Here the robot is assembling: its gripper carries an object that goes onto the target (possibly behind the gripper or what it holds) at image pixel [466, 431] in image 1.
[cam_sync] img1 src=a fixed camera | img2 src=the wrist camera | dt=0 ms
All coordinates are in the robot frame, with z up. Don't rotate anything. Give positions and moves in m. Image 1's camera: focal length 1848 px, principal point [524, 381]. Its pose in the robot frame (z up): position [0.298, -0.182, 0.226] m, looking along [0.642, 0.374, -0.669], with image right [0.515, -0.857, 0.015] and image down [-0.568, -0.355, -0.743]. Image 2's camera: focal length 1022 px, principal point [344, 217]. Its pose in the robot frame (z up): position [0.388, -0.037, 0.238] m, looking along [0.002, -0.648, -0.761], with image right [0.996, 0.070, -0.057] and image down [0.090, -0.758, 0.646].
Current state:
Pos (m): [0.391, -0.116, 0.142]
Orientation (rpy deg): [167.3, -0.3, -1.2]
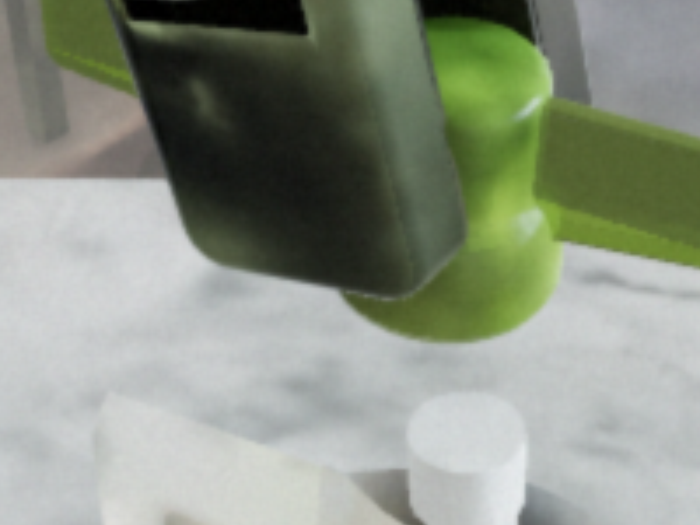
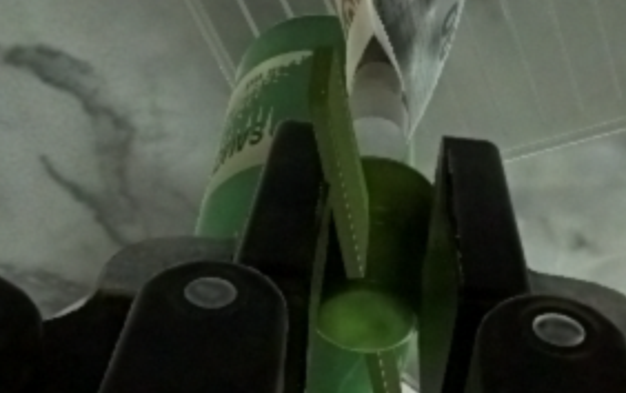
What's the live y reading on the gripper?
-0.116

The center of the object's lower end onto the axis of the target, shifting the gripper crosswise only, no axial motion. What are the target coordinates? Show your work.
Now at [0.391, -0.116, 0.142]
Move by [0.000, -0.002, 0.000]
x: 0.391 + 0.000 = 0.391
y: -0.116 - 0.002 = -0.118
z: 0.142 + 0.000 = 0.142
So: [0.391, -0.118, 0.142]

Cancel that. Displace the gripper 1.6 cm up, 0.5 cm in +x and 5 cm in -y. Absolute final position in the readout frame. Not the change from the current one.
[0.396, -0.166, 0.158]
